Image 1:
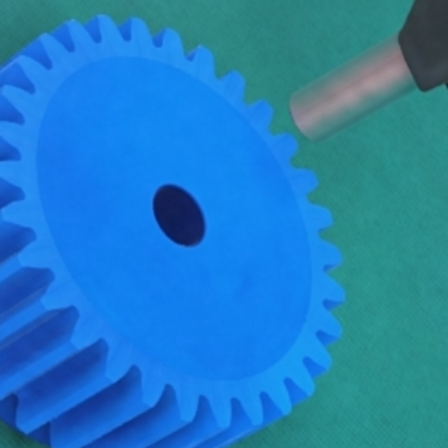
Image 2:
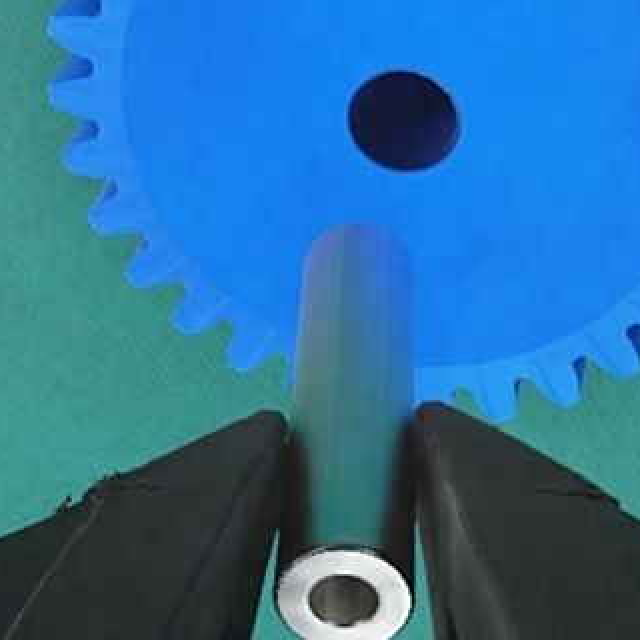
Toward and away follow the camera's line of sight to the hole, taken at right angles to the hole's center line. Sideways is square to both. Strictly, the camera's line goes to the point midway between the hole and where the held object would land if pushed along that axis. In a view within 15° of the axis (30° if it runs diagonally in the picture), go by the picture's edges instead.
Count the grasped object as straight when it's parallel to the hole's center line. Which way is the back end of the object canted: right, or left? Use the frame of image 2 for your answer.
It's canted right.

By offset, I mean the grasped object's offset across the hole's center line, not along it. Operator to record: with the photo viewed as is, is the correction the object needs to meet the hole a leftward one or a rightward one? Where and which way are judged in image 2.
Leftward

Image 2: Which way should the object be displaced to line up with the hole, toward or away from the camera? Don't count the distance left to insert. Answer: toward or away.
away
